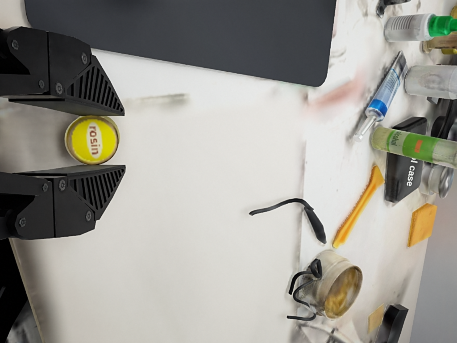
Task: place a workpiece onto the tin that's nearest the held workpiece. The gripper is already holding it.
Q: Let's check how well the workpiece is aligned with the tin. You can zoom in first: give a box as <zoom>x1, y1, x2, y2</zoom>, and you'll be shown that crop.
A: <zoom>20, 80, 140, 200</zoom>
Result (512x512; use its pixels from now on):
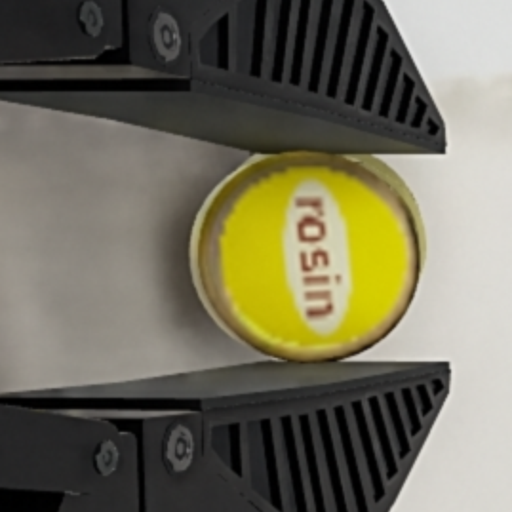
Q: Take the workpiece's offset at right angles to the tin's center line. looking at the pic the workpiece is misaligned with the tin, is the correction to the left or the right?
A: to the right
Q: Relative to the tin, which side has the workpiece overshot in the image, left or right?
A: Left
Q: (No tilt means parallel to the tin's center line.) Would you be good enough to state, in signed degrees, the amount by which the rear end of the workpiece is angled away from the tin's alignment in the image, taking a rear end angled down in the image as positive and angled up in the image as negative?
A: -11°
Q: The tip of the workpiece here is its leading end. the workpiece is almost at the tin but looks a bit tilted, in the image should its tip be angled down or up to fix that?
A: its tip should be angled up.
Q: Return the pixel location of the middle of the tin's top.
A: x=338, y=248
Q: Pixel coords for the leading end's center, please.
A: x=302, y=258
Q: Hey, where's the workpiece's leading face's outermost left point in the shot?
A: x=190, y=271
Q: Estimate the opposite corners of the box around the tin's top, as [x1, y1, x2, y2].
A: [241, 158, 427, 335]
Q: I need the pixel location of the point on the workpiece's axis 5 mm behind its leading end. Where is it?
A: x=311, y=257
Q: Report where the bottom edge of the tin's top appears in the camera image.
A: x=348, y=334
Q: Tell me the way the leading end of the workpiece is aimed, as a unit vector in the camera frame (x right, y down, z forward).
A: [-0.57, -0.06, 0.82]
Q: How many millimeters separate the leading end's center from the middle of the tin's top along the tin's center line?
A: 4.7 mm
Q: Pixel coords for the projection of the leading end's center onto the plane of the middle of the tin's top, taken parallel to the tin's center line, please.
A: x=294, y=252
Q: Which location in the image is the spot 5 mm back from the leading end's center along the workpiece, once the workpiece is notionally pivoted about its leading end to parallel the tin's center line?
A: x=311, y=264
